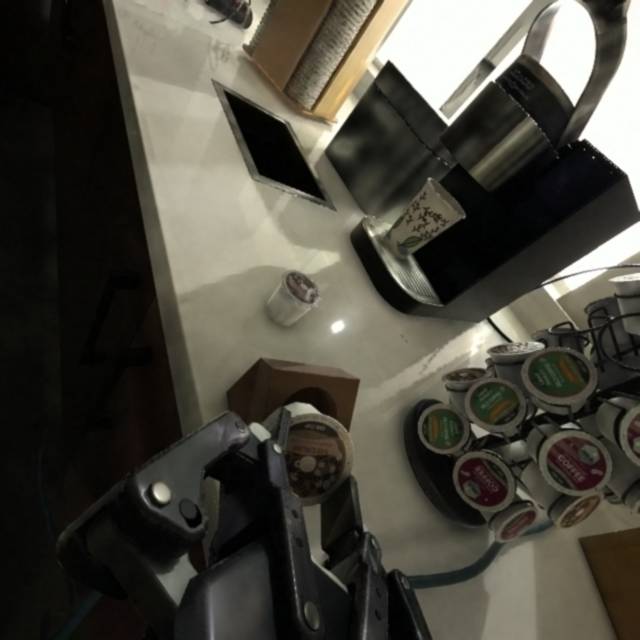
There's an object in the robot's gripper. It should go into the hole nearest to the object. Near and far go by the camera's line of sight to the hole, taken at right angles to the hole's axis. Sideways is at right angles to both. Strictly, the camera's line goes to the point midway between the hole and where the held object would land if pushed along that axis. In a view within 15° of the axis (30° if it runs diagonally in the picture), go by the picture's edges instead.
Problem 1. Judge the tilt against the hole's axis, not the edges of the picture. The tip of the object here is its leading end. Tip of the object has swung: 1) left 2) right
2
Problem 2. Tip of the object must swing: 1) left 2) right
1
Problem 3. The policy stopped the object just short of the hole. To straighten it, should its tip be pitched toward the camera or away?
Its tip should be pitched toward the camera.
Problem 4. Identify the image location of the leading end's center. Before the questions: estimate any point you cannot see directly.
(297, 429)
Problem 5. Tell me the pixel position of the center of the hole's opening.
(308, 418)
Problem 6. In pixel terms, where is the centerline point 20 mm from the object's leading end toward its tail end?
(301, 441)
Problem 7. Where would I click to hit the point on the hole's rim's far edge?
(326, 438)
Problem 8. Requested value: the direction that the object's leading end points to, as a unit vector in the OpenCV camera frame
[-0.20, -0.05, 0.98]
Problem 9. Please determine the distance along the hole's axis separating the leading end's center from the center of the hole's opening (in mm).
5 mm
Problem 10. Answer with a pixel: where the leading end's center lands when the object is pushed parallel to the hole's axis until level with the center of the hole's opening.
(294, 426)
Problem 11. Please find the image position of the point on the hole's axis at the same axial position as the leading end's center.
(311, 420)
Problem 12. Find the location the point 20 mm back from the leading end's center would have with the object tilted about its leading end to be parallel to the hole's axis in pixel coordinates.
(308, 442)
